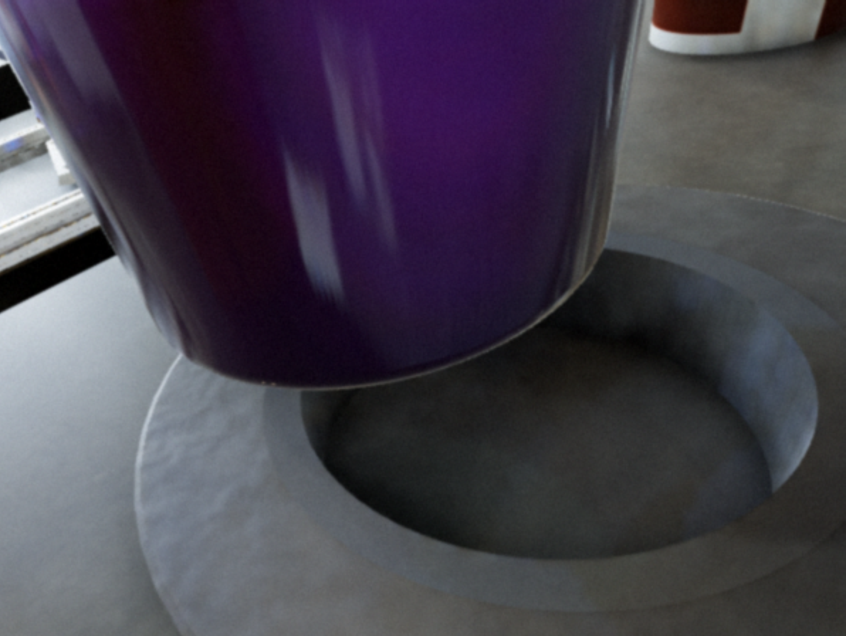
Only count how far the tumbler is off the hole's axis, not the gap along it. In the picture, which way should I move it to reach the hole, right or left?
right
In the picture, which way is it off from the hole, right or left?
left
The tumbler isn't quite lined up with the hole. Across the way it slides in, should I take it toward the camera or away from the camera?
toward
